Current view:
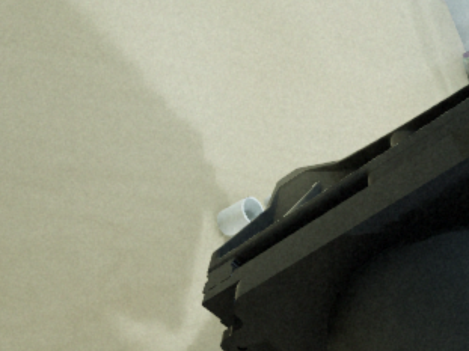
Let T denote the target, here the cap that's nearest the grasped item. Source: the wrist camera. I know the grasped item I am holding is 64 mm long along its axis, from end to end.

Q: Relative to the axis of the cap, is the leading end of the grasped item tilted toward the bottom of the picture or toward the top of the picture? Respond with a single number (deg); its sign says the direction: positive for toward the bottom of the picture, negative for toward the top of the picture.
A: -6
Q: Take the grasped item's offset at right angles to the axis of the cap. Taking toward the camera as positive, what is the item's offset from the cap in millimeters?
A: 6.9 mm
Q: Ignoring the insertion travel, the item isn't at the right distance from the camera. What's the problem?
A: It's too close to the camera.
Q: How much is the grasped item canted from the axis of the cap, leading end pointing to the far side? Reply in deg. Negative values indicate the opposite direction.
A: 6
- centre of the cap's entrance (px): x=253, y=210
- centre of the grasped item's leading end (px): x=268, y=204
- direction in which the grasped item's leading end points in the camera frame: [-0.82, 0.20, 0.54]
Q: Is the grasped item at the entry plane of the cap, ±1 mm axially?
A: no
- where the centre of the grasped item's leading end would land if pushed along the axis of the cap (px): x=244, y=214
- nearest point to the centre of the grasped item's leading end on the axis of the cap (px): x=276, y=200
